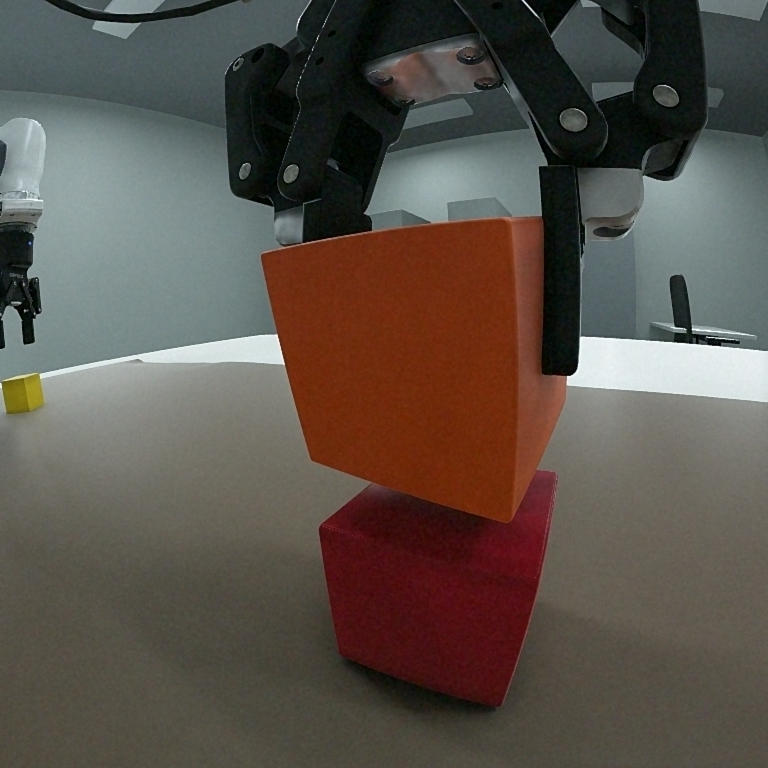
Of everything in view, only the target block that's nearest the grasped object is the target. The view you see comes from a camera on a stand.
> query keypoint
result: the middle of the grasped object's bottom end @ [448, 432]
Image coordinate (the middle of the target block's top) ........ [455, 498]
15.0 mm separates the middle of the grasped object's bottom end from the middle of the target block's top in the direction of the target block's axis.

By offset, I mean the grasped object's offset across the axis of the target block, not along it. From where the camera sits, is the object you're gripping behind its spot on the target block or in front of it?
Behind

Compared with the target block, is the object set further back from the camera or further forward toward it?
Further back

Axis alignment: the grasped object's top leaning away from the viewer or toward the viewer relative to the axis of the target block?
Toward

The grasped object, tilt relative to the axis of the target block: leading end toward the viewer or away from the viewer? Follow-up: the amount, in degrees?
Away, 13°

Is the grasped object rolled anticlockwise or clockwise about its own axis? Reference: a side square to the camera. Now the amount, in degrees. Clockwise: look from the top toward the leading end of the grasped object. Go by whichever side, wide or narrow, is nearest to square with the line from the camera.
Clockwise, 29°

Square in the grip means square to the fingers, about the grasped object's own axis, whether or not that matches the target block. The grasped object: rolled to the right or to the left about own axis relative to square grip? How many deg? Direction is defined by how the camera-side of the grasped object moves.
Left, 6°

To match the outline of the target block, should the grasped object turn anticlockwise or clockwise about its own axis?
Anticlockwise

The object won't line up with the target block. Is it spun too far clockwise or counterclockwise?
It's spun 8° too far clockwise.

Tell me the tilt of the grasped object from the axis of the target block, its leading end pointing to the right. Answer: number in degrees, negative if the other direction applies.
4

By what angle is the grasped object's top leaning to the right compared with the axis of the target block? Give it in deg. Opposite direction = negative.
-4

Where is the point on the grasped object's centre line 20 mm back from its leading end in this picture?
[442, 356]

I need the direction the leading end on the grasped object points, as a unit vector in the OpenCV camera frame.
[0.14, 0.91, 0.39]

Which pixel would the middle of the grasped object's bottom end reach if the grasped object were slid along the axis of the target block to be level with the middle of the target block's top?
[447, 485]

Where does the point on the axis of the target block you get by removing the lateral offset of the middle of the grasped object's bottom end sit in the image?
[456, 441]

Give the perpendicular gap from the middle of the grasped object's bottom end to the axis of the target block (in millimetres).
6.8 mm
